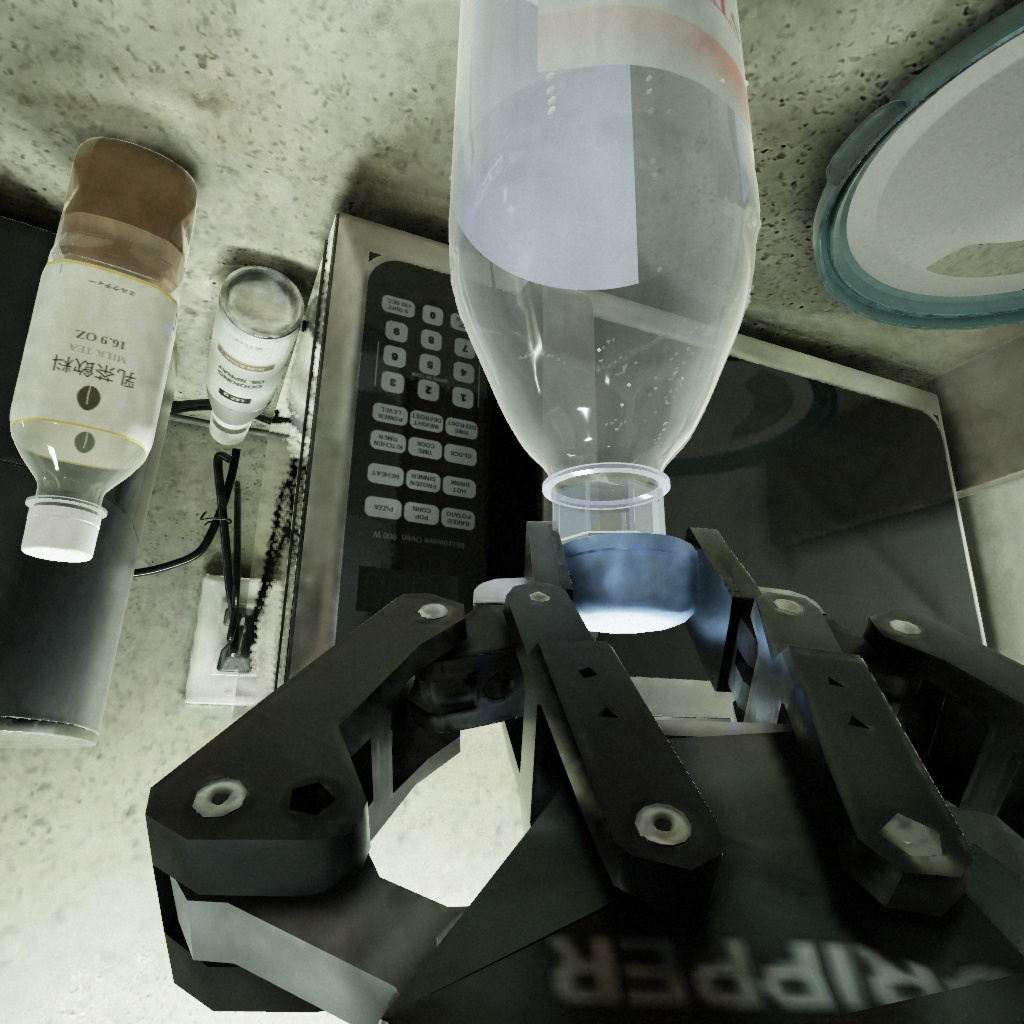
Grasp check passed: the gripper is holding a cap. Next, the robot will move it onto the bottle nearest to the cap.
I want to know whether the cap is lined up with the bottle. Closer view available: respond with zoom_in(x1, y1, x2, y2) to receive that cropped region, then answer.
zoom_in(530, 440, 770, 680)
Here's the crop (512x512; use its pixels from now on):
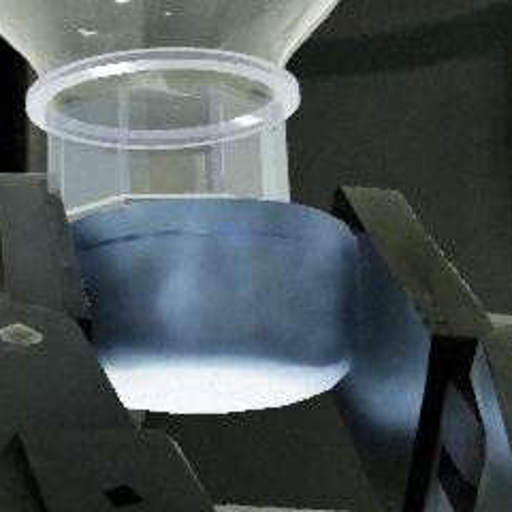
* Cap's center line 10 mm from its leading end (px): (201, 332)
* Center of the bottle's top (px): (166, 228)
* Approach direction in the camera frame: [0.02, -0.95, 0.31]
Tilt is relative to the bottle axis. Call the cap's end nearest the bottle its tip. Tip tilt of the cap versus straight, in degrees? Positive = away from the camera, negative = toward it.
+3°
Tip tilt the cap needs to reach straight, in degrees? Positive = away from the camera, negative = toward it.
-3°
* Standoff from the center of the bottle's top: 1.6 mm
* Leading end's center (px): (198, 242)
